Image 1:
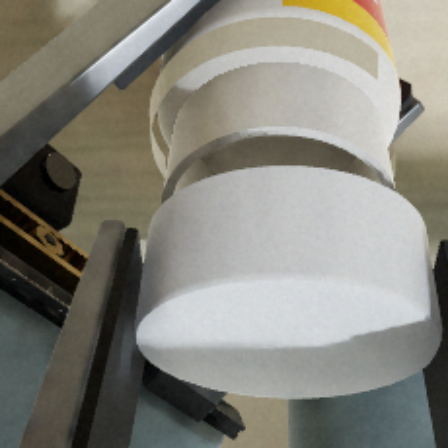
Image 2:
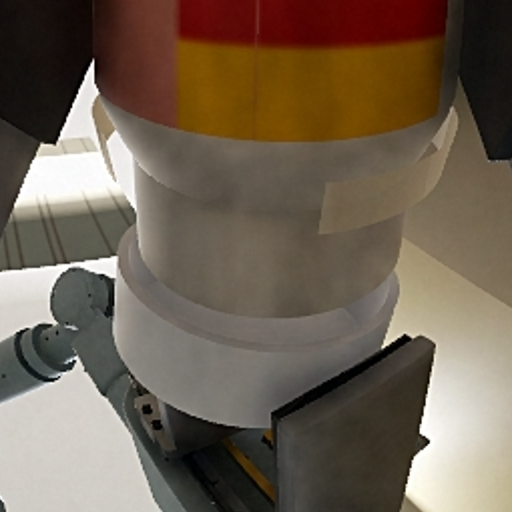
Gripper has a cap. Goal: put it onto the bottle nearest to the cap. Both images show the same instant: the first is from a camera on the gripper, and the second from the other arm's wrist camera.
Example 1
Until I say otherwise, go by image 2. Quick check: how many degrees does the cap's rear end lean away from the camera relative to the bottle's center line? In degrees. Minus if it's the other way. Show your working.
Leading end at (260, 262)
10 mm back along its center line: (252, 302)
If it were straight, that would be at (258, 300)
The difference has a component of 2.6 px toward the camera
At about 3.13 px/mm, that's 2.6 / 3.13 = 0.8 mm
Its rear end leans asin(0.8 / 10) = 5° that way, so its leading end points away from the camera
=> -5
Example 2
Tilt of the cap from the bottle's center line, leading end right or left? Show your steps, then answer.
Leading end at (260, 262)
10 mm back along its center line: (252, 302)
If it were straight, that would be at (258, 300)
The difference has a component of 6.3 px left
At about 5.19 px/mm, that's 6.3 / 5.19 = 1.2 mm
Its rear end leans asin(1.2 / 10) = 7° that way, so its leading end points right
=> Right
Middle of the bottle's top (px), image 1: (278, 213)
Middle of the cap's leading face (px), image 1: (286, 245)
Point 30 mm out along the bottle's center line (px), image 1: (278, 357)
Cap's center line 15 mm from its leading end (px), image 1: (286, 322)
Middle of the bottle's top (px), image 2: (269, 234)
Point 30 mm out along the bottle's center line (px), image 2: (264, 346)
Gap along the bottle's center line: 7.0 mm
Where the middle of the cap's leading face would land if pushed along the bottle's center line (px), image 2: (261, 232)
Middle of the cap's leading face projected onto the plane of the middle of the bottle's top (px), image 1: (285, 216)
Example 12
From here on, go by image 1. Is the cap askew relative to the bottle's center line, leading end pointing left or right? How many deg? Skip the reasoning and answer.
0°
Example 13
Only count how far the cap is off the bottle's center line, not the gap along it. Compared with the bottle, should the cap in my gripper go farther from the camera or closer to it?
It should go closer to the camera.
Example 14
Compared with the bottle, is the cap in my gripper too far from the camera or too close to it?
It's too far from the camera.
